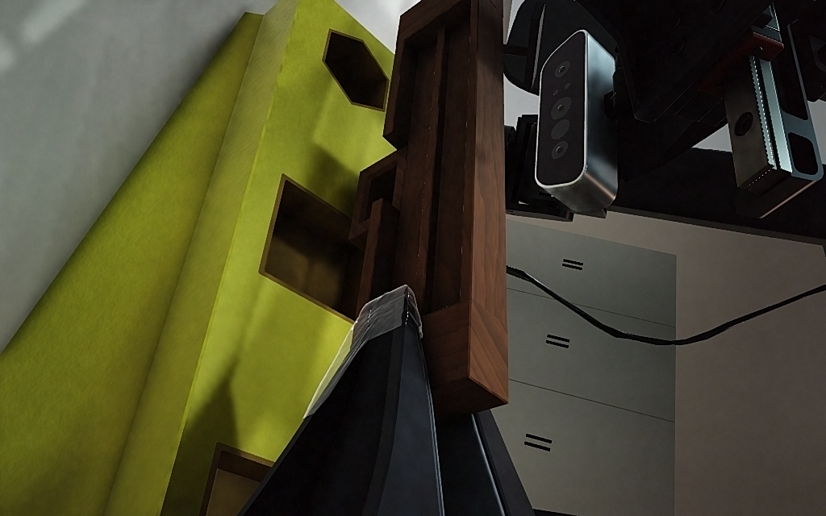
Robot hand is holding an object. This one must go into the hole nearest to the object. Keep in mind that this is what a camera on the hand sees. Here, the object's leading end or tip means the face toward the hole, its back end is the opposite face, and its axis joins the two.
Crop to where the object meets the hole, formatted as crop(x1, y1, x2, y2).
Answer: crop(150, 46, 620, 516)
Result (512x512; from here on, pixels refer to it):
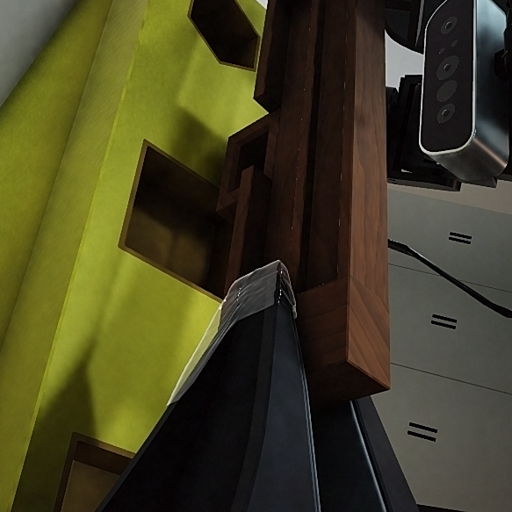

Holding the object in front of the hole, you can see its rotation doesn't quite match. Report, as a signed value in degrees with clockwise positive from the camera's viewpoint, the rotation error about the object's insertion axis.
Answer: +3 degrees

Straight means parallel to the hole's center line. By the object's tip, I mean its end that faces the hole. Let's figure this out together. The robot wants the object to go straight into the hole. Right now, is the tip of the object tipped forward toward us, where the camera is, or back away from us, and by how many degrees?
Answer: Forward toward us, 3 degrees.

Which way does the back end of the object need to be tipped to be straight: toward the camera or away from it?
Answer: The back end needs to be tipped toward the camera.

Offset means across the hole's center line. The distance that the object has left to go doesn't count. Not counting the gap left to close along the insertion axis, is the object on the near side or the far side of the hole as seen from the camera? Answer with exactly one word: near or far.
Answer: far

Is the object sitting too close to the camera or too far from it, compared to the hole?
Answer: Too far

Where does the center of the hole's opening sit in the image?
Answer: (190, 225)

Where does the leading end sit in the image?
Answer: (260, 203)

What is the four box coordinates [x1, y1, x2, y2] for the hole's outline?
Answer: [123, 145, 244, 305]

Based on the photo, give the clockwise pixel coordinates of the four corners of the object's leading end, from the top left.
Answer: (228, 136), (299, 196), (293, 270), (214, 212)

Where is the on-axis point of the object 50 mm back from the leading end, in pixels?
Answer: (409, 128)

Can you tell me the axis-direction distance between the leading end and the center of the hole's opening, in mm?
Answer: 3.4 mm

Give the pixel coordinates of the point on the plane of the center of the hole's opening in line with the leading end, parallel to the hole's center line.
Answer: (252, 208)

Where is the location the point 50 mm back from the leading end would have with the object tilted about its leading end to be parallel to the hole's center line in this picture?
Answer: (404, 128)
